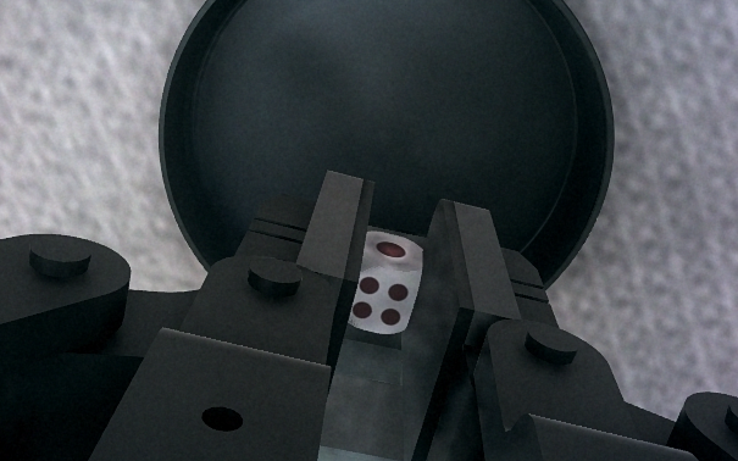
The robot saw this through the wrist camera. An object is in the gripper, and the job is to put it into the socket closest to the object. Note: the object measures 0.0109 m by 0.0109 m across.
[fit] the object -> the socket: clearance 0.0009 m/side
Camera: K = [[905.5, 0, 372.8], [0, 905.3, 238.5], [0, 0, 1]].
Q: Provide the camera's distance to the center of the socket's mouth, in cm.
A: 13.4 cm
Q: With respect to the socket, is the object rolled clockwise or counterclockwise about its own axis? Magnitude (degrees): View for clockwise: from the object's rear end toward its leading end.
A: clockwise, 0.9°
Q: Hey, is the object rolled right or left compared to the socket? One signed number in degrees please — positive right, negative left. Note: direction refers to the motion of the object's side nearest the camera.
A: -0.9
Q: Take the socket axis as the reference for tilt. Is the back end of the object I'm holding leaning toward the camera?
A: No.
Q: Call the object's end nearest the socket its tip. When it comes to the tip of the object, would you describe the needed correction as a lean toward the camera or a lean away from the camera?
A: Away
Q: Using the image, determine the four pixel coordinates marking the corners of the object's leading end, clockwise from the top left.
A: (338, 285), (408, 302), (407, 342), (333, 324)
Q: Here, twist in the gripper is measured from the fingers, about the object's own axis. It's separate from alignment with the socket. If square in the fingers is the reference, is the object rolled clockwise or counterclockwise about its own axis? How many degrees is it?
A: counterclockwise, 0.8°
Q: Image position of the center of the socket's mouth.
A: (367, 344)
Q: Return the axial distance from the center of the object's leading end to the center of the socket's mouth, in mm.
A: 3.2 mm
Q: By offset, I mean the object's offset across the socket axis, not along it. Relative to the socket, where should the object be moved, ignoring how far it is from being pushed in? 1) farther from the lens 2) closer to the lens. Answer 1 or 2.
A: 2
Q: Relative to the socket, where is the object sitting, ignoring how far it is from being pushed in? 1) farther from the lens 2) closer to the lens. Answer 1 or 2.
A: 1
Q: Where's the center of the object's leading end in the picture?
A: (372, 313)
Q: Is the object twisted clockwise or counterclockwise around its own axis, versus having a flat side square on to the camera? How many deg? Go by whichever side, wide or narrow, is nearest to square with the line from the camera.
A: counterclockwise, 6.1°
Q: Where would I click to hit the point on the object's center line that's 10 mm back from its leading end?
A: (389, 255)
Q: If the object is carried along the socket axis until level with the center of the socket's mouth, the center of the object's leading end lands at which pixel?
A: (367, 327)
